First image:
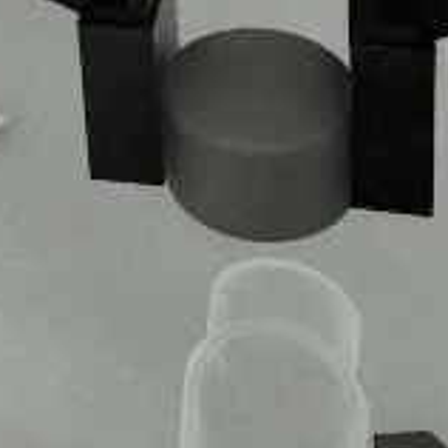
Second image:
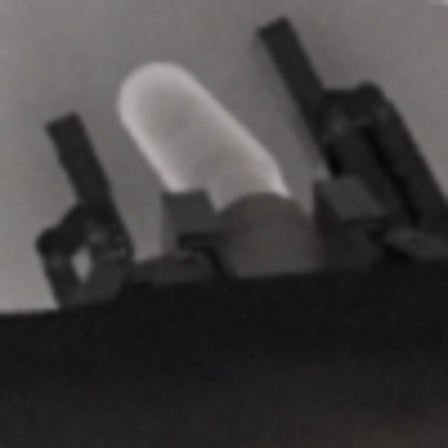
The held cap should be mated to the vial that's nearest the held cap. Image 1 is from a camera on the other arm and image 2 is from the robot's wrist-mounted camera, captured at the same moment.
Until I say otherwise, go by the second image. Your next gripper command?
Swing the held cap's rear end 5° right and 3° toward the top of the picture, pivoting on its leading end. Shift the held cap 4 mm right. Then guide it straight on.
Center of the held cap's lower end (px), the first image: x=260, y=175
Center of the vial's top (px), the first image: x=285, y=302
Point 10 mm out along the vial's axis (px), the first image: x=292, y=229
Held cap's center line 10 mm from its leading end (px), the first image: x=258, y=99
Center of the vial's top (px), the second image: x=252, y=213
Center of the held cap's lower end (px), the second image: x=257, y=242
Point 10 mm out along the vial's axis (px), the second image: x=268, y=232
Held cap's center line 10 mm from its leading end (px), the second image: x=269, y=267
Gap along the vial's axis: 16 mm
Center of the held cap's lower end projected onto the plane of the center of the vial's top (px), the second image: x=232, y=212
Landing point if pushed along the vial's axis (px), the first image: x=249, y=289
